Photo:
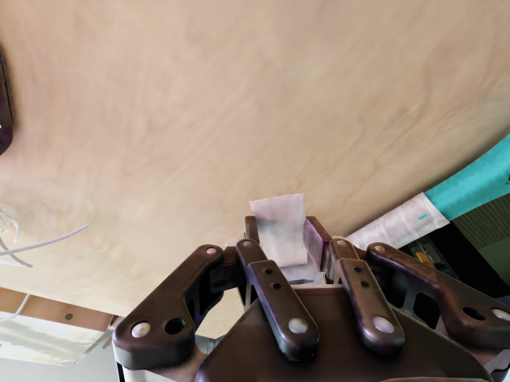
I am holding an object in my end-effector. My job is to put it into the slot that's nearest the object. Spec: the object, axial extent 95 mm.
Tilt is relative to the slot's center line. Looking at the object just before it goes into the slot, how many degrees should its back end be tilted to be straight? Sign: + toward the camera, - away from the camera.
-5°
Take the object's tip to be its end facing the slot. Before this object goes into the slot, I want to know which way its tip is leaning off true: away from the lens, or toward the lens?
Away from the lens
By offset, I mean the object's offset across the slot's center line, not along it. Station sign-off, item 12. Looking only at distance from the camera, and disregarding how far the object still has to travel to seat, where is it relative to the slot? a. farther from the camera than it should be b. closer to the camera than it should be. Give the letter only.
a
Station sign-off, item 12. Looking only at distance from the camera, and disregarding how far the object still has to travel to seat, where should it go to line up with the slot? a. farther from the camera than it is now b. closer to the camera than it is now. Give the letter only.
b
